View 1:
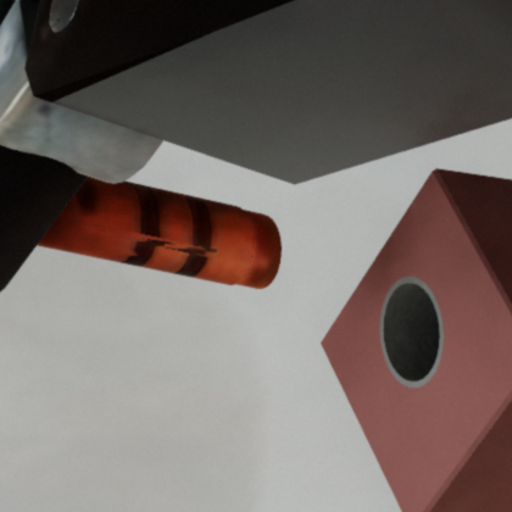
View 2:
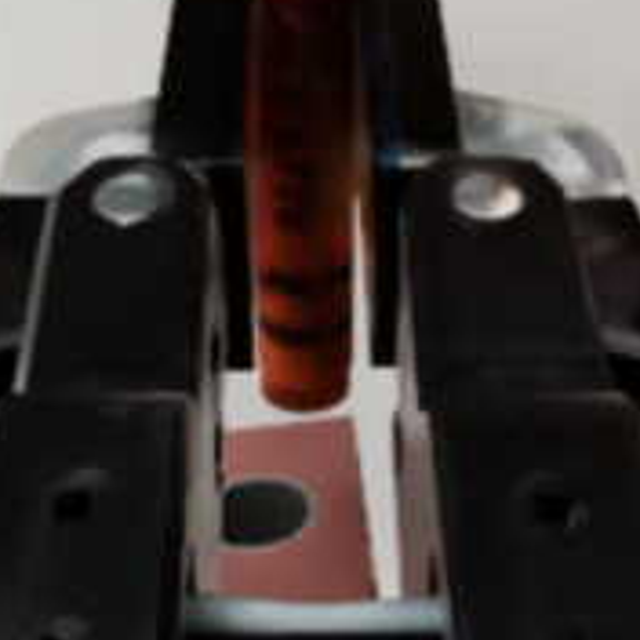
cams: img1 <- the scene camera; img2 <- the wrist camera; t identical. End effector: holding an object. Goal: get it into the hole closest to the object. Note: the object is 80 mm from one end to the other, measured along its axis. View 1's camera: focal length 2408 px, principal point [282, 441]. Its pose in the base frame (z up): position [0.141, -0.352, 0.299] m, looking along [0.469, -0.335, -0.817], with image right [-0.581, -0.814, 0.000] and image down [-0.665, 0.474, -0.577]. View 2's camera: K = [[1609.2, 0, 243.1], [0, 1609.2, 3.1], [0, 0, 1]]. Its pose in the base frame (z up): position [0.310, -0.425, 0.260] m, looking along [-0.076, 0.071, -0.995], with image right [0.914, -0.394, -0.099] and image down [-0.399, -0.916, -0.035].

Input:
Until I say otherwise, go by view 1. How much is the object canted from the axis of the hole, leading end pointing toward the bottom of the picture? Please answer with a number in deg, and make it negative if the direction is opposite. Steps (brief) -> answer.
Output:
Leading end at [265, 252]
20 mm back along its center line: [109, 218]
If it were straight, that would be at [113, 234]
The difference has a component of 15.4 px toward the top of the picture
At about 9.11 px/mm, that's 15.4 / 9.11 = 1.7 mm
Its rear end leans asin(1.7 / 20) = 5° that way, so its leading end points toward the bottom of the picture
Answer: 5

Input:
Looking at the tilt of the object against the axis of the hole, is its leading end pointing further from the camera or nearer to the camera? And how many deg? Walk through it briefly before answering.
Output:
If it were straight, the object would be seen about 57° from end-on
It's seen about 62° from end-on
Its rear end leans 62 - 57 = 5° further from the camera, so its leading end points nearer to the camera
Answer: nearer, 5°

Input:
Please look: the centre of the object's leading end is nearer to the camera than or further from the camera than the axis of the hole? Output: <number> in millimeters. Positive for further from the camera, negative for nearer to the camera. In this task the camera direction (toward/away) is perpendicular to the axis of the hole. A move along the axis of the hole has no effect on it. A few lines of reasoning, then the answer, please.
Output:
View 1: leading end at [265, 252], hole at [411, 332]
View 2: leading end at [305, 392], hole at [255, 512]
Let g be the gap along the axis, d the offset away from view 1's camera, and s the offset downward in view 1
s ≈ -7.3 mm
In view 1 it looks 17.4 mm out along the axis: 0.8 g + 0.59 d + 0.01 s = 17.4
In view 2 it looks 7.6 mm across the axis (right is positive): 0.82 d - 0.58 s = 7.6
Solving: g = 18.8 mm, d = 4.1 mm
Answer: 4.1

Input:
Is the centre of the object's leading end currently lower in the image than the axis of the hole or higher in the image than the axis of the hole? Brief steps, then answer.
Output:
Leading end at [265, 252], hole at [411, 332]
Gap along the axis ≈ 18.7 mm
Pushed straight in, it lands at [397, 268]
Its miss has a component of 62.0 px toward the top of the picture
Scale that way ≈ 8.48 px/mm
Offset = 62.0 / 8.48 = 7.3 mm
Answer: higher
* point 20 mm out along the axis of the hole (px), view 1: [269, 317]
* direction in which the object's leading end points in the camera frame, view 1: [0.86, 0.15, 0.48]
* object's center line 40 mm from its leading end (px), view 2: [304, 65]
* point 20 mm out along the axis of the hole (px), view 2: [230, 375]
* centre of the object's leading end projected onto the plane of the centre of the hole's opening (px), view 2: [326, 522]

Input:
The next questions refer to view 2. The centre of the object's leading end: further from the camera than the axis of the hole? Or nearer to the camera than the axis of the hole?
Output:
nearer

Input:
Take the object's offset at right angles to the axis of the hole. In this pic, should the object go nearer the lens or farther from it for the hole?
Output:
Farther
